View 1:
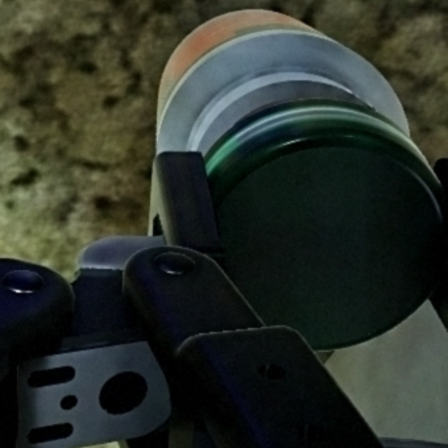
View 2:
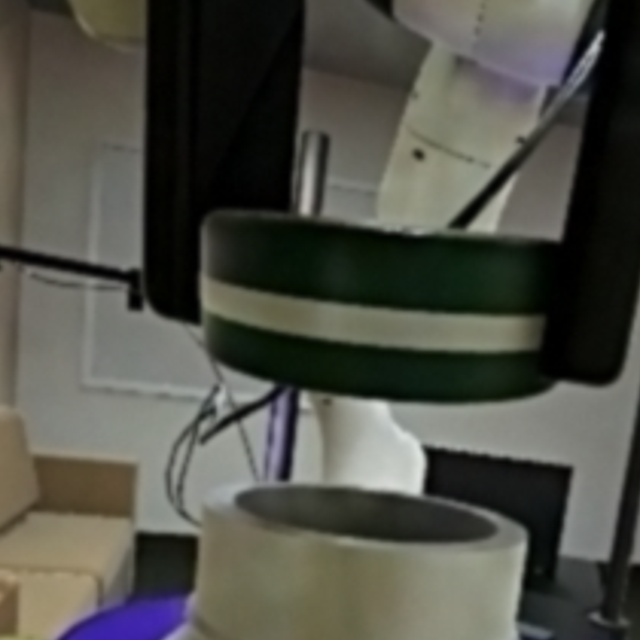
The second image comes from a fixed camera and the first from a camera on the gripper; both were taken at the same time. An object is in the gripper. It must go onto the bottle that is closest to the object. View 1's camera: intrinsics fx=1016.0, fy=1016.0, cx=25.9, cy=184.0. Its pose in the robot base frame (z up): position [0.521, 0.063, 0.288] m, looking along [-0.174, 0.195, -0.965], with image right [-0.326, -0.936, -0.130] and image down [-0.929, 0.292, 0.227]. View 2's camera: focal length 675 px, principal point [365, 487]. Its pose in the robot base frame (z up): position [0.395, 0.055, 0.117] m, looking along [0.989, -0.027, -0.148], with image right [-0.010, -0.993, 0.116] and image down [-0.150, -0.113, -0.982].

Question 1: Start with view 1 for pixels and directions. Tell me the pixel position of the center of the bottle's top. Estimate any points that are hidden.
[294, 182]

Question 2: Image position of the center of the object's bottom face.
[306, 208]

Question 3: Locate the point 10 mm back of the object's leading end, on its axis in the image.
[317, 238]

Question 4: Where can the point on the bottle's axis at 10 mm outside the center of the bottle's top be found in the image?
[302, 195]

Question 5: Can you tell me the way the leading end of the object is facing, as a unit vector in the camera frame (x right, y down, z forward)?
[0.07, -0.45, 0.89]

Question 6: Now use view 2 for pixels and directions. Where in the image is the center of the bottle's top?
[366, 509]

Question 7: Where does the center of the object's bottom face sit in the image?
[380, 356]

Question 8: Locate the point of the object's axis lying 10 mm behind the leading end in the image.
[389, 264]

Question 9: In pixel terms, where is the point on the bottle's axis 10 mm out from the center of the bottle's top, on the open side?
[376, 425]

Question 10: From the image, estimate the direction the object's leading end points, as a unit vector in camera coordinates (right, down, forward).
[-0.09, 0.92, 0.38]

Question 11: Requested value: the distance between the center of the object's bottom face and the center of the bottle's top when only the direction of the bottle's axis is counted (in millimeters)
17.8

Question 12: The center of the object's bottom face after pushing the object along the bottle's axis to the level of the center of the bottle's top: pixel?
[362, 509]

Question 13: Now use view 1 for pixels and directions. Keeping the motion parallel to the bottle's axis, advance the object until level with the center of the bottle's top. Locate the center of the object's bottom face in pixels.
[293, 184]

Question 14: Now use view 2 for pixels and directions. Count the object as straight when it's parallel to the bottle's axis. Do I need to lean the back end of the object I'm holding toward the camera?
No.

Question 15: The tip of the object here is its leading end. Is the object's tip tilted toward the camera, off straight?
No.

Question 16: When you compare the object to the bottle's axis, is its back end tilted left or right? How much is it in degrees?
1° left

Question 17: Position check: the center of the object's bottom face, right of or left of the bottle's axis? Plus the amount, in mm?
0.4 mm left
